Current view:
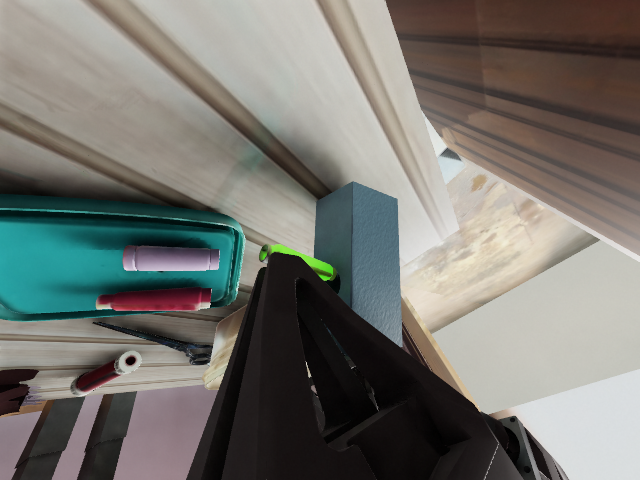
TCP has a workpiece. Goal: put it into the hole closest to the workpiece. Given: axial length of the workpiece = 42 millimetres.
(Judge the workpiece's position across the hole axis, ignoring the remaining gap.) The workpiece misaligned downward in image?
No

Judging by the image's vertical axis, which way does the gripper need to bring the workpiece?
Down

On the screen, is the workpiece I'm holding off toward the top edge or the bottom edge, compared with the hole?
top

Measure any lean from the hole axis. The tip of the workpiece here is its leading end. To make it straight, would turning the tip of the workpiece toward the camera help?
Yes

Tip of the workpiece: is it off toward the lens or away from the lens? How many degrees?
Away from the lens, 8.4°

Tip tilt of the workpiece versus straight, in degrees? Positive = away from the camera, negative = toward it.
+8.4°

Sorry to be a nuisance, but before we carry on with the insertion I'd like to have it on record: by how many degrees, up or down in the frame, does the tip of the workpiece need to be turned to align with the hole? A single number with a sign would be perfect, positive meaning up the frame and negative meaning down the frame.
+9.9°

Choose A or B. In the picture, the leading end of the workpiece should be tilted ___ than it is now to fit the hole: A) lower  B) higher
B

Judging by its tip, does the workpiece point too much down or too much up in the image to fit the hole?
down
